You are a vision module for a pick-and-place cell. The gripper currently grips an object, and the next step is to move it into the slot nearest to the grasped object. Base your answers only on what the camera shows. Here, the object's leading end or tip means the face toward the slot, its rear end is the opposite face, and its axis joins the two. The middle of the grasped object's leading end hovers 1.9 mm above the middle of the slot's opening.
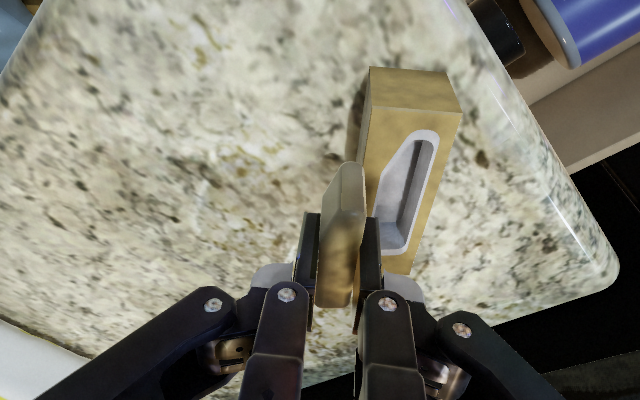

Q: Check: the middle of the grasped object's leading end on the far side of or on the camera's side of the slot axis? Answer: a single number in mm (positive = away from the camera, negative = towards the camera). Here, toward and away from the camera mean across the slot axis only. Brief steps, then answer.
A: Leading end at (337, 214), slot at (397, 201)
Gap along the axis ≈ 1.9 mm
Pushed straight in, it lands at (337, 211)
Its miss has a component of 7.9 px away from the camera
Scale that way ≈ 1.91 px/mm
Offset = 7.9 / 1.91 = 4.1 mm
So: 4.1

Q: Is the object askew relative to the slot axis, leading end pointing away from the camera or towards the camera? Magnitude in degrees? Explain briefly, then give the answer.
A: Leading end at (337, 214)
20 mm back along its center line: (335, 253)
If it were straight, that would be at (335, 252)
The difference has a component of 0.4 px away from the camera
At about 1.89 px/mm, that's 0.4 / 1.89 = 0.2 mm
Its rear end leans asin(0.2 / 20) = 1° that way, so its leading end points towards the camera
So: 1° towards

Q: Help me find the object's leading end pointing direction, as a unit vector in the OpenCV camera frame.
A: [0.07, -0.66, 0.74]

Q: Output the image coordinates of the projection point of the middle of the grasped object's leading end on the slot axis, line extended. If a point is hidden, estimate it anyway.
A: (397, 204)
